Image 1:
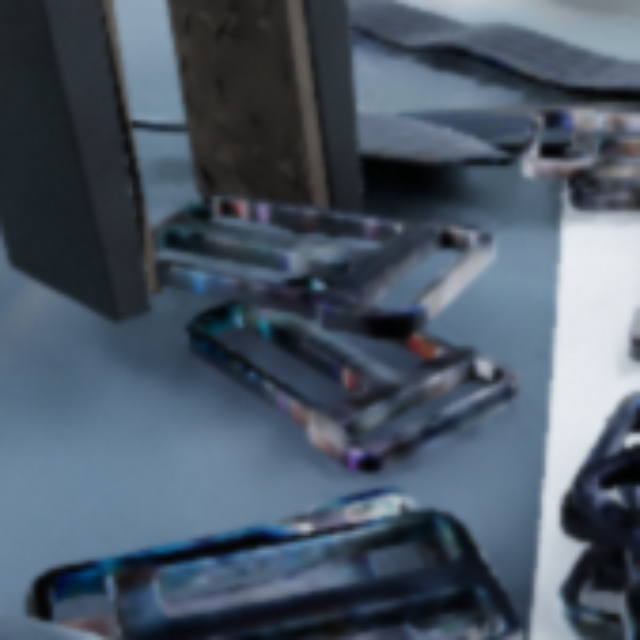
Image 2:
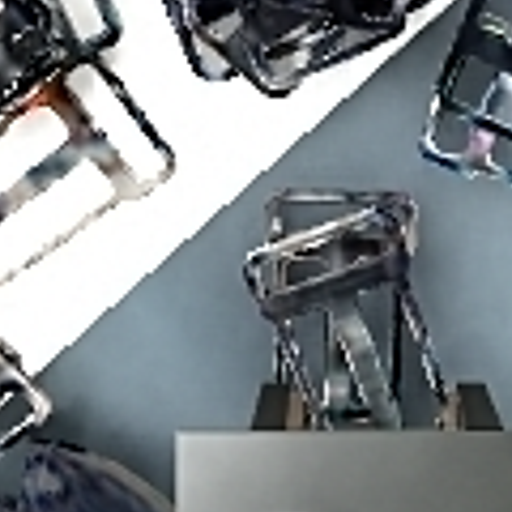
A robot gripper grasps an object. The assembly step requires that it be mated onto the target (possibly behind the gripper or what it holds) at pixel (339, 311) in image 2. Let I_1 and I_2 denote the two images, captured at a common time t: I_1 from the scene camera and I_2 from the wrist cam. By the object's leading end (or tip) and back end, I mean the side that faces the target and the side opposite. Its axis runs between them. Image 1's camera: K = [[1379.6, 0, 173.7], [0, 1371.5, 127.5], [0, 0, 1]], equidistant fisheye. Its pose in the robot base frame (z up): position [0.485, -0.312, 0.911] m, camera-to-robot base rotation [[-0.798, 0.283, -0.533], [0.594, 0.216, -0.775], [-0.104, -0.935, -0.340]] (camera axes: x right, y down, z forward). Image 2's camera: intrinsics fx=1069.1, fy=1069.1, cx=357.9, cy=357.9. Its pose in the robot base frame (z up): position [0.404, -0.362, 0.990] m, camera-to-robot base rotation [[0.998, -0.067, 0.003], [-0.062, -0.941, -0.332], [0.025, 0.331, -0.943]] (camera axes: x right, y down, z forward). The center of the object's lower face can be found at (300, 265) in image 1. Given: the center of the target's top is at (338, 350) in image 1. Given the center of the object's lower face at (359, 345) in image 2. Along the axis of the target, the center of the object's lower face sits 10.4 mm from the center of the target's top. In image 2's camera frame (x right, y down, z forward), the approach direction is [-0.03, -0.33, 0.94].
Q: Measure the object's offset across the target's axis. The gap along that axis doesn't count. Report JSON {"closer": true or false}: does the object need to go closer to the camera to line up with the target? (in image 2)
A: {"closer": true}
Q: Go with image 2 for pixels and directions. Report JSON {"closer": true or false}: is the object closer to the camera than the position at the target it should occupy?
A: {"closer": false}
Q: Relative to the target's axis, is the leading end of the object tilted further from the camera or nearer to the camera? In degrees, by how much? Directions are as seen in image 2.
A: 1 degree nearer
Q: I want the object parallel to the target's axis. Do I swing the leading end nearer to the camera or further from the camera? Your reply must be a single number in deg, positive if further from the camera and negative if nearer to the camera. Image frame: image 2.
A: 1
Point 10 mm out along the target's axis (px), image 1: (333, 266)
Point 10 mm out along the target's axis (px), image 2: (339, 331)
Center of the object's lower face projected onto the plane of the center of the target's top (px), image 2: (357, 323)
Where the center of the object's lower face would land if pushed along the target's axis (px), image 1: (306, 352)
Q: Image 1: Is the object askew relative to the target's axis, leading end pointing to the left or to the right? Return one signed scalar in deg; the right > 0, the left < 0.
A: 1
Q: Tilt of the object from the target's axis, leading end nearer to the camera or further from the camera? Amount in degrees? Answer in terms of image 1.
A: 1 degree nearer
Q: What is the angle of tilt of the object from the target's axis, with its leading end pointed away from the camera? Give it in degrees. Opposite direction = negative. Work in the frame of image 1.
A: -1
